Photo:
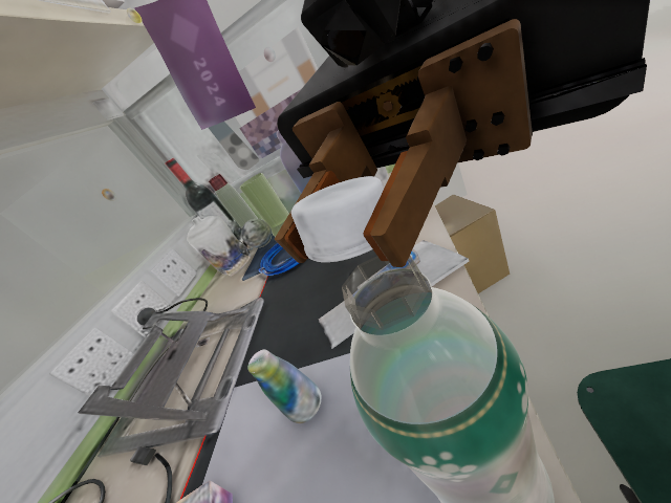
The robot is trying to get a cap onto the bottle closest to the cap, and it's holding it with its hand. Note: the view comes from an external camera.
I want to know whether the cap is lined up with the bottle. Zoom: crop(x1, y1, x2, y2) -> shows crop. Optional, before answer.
crop(260, 150, 460, 350)
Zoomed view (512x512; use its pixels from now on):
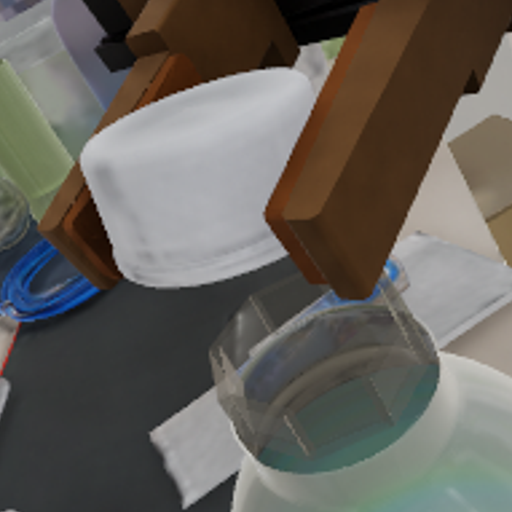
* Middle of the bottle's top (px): (303, 332)
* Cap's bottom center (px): (230, 226)
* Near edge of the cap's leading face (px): (257, 271)
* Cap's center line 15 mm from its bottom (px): (191, 117)
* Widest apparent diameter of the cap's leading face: 239 px
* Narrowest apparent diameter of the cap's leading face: 88 px
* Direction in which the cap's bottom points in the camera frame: [0.33, 0.86, 0.39]
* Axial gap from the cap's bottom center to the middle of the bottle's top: 9 mm
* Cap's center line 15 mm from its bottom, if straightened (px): (174, 130)
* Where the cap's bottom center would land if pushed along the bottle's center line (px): (258, 275)
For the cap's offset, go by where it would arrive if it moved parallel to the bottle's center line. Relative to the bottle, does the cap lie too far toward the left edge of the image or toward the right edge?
It lies too far toward the left edge.
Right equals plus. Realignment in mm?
1 mm
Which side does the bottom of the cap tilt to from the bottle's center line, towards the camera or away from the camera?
Towards
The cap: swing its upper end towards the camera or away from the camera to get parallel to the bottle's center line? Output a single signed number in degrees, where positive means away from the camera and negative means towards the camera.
-6.3
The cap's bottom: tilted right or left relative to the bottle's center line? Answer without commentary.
Left
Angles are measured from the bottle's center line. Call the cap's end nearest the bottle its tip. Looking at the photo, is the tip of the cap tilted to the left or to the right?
To the left.
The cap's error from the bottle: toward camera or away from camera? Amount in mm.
Away from camera, 15 mm.
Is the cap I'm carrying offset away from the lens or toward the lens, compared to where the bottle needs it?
It's offset away from the lens.
